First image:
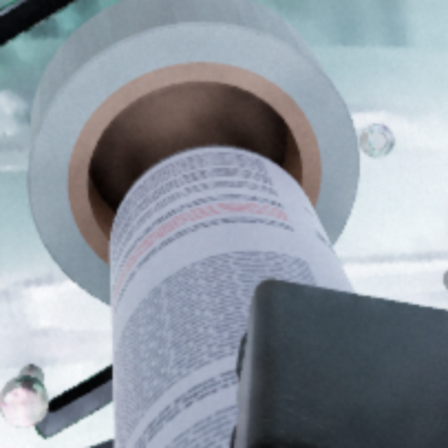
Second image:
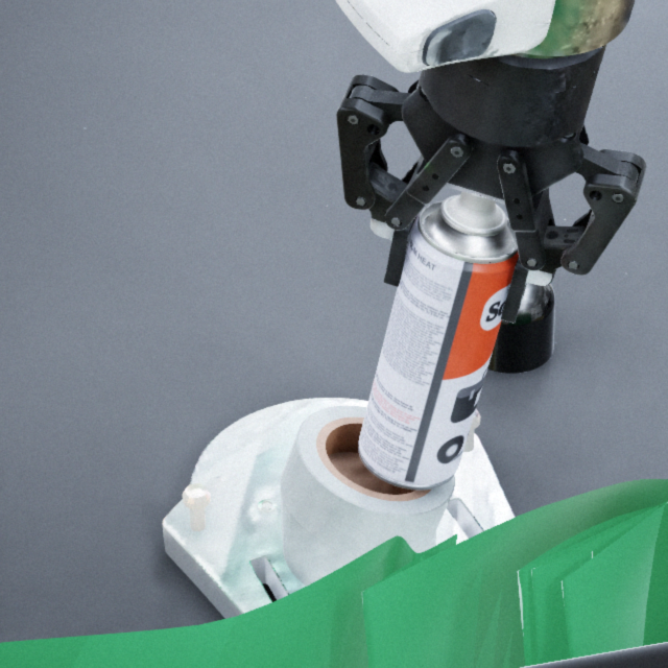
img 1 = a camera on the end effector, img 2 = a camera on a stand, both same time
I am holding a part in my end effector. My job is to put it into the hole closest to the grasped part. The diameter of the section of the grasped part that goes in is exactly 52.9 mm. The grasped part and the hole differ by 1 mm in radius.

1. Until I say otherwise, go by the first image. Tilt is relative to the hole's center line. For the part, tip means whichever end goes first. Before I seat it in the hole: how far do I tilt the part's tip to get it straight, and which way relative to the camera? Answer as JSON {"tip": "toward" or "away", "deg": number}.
{"tip": "toward", "deg": 7}
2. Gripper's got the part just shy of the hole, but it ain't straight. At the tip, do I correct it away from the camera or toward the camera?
Toward
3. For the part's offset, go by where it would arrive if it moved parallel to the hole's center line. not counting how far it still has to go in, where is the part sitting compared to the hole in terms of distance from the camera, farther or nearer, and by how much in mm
farther, 15.7 mm
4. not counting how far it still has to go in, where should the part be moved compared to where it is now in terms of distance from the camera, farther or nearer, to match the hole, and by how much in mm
nearer, 15.7 mm
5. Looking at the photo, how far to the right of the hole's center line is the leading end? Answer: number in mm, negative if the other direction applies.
0.5
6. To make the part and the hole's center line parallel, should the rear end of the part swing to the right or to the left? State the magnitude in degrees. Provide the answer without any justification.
0°
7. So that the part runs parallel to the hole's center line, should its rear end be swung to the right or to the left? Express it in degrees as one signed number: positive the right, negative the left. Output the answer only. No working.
0
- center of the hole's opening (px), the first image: (195, 181)
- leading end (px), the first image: (212, 239)
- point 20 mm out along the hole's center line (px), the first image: (205, 220)
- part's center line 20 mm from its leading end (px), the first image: (221, 274)
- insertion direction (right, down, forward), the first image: [-0.08, -0.35, 0.93]
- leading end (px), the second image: (407, 457)
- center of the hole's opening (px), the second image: (376, 458)
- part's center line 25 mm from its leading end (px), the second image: (417, 419)
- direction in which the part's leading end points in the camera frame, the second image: [-0.19, 0.79, 0.58]
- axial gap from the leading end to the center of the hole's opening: 3.4 mm
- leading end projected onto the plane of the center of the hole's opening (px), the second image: (405, 462)
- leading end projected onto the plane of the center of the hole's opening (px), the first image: (211, 233)
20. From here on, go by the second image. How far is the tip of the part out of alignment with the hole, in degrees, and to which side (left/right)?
6 degrees, right
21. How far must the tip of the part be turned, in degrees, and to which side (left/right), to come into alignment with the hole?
6 degrees, left
